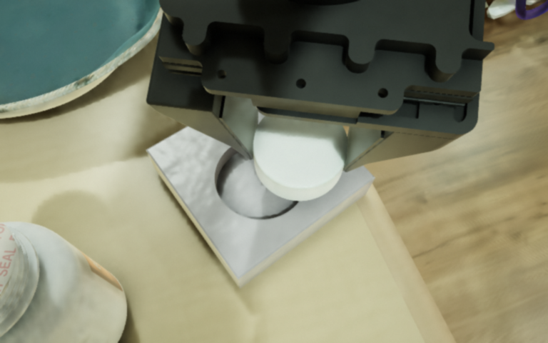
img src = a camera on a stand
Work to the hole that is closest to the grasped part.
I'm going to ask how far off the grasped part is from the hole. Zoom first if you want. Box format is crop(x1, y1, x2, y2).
crop(110, 0, 430, 320)
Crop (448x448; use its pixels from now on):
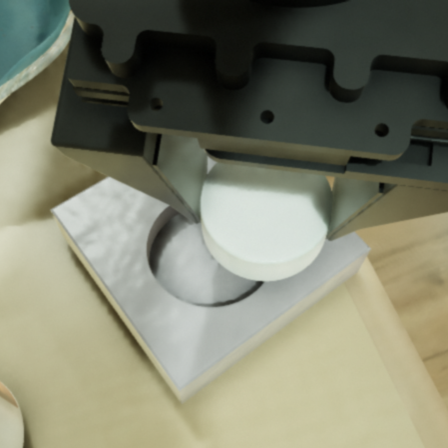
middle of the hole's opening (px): (211, 246)
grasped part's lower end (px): (264, 222)
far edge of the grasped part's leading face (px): (268, 167)
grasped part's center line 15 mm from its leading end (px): (266, 202)
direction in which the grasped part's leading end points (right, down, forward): [0.01, 0.39, 0.92]
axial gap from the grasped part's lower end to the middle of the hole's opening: 8.3 mm
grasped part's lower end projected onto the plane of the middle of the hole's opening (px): (262, 233)
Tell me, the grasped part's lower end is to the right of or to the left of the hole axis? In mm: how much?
right, 18.0 mm
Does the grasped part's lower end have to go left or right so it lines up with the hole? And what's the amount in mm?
left, 18.0 mm
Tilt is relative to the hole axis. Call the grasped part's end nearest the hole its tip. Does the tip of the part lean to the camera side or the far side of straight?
It leans to the far side, by 5.2°.
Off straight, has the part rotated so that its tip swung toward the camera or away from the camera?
Away from the camera
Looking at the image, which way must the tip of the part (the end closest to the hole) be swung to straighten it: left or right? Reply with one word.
left
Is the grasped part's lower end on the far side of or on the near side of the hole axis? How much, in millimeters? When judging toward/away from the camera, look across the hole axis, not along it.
far side, 7.5 mm
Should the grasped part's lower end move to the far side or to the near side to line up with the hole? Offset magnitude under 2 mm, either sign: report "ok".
near side
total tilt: 5.6 degrees
